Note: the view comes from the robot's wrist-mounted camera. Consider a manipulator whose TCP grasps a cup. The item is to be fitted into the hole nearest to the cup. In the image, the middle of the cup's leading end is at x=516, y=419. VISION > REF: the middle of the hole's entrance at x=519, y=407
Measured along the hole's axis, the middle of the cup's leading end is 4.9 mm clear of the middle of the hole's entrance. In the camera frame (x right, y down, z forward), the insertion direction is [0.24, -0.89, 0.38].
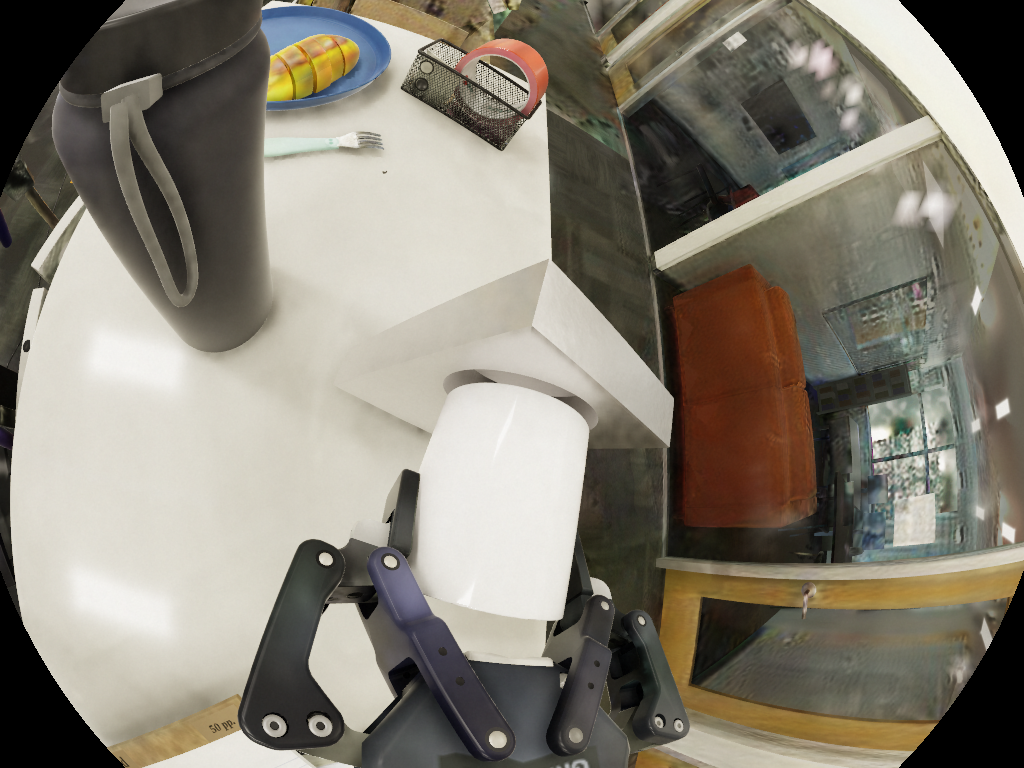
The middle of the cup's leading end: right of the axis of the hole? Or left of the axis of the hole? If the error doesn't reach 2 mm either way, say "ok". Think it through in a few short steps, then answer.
Leading end at x=516, y=419, hole at x=519, y=407
Gap along the axis ≈ 4.9 mm
Pushed straight in, it lands at x=519, y=409
Its miss has a component of 0.6 px right
Scale that way ≈ 2.23 px/mm
Offset = 0.6 / 2.23 = 0.3 mm
Answer: ok
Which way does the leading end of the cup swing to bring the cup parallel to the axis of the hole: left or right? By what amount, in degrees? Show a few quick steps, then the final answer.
Leading end at x=516, y=419
50 mm back along its center line: x=489, y=528
If it were straight, that would be at x=488, y=529
The difference has a component of 1.0 px right
At about 2.43 px/mm, that's 1.0 / 2.43 = 0.4 mm
Its tail end leans asin(0.4 / 50) = 0° that way
Answer: 0 deg
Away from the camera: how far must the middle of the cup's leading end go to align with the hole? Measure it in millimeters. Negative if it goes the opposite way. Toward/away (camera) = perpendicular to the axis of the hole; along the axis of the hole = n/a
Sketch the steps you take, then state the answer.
Leading end at x=516, y=419, hole at x=519, y=407
Gap along the axis ≈ 4.9 mm
Pushed straight in, it lands at x=519, y=409
Its miss has a component of 2.2 px farther from the camera
Scale that way ≈ 0.72 px/mm
Offset = 2.2 / 0.72 = 3.1 mm
Answer: -3.1
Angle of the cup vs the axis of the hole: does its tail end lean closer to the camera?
yes
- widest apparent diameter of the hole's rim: 159 px
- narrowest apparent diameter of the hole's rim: 54 px
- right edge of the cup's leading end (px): x=587, y=436
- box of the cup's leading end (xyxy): [446, 381, 589, 447]
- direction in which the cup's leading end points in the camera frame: [0.23, -0.86, 0.46]
